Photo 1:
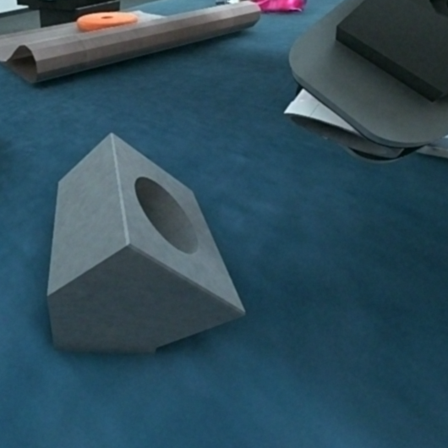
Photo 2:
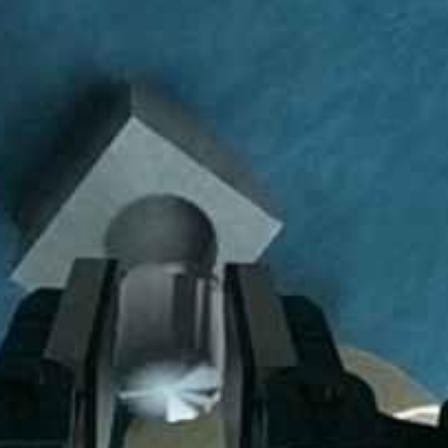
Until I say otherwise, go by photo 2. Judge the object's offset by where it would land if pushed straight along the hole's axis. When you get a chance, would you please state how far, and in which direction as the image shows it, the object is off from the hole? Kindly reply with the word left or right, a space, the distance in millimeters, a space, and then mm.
right 1.0 mm
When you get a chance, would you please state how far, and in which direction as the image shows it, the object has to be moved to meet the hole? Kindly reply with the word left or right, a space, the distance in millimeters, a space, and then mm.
left 1.0 mm
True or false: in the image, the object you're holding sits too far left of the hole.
False
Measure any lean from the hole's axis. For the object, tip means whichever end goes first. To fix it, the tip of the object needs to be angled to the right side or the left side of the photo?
It needs to be angled to the left side.
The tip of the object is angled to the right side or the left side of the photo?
It is angled to the right side.
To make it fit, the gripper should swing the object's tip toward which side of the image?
Left
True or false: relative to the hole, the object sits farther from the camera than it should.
False
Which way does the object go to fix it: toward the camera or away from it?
Away from the camera, 4.6 mm.
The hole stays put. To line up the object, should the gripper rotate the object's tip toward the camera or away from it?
Rotate the tip 22° away from the camera.
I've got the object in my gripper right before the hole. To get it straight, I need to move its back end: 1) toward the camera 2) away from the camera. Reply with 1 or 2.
1
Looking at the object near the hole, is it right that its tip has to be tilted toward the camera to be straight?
No
